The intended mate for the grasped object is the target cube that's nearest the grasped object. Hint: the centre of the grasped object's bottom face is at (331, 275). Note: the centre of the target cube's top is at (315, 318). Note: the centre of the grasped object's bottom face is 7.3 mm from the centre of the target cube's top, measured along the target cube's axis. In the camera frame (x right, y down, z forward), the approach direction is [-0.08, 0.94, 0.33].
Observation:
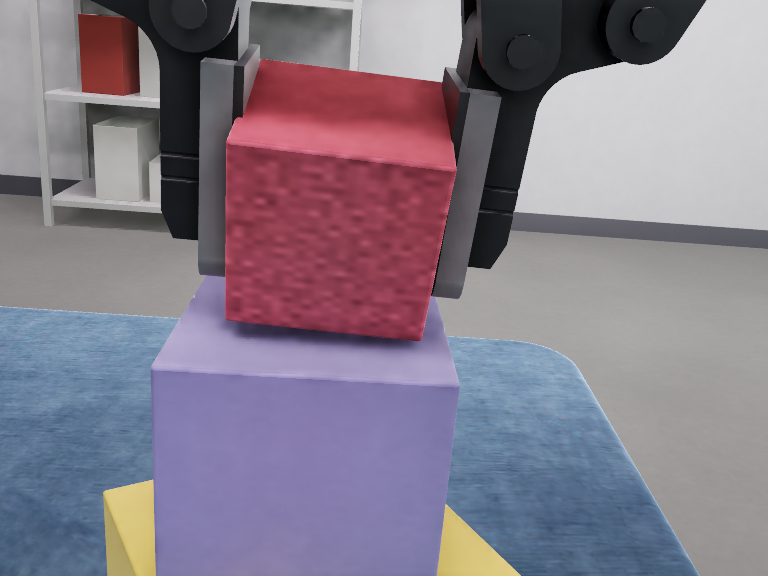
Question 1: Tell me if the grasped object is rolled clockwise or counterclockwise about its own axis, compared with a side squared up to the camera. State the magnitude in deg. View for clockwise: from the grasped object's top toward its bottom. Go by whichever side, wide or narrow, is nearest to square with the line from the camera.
Clockwise, 1°

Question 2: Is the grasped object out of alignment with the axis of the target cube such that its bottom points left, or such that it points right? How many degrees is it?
Left, 2°

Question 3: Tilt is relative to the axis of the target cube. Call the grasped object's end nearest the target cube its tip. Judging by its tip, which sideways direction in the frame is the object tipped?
Left

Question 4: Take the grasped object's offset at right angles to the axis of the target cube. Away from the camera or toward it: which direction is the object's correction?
Toward the camera.

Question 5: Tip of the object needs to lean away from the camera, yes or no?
No

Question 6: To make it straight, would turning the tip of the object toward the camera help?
Yes

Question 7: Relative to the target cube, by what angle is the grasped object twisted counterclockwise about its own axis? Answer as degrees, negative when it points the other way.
-1
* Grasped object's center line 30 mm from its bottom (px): (346, 133)
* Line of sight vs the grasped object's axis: 54°
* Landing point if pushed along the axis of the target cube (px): (329, 310)
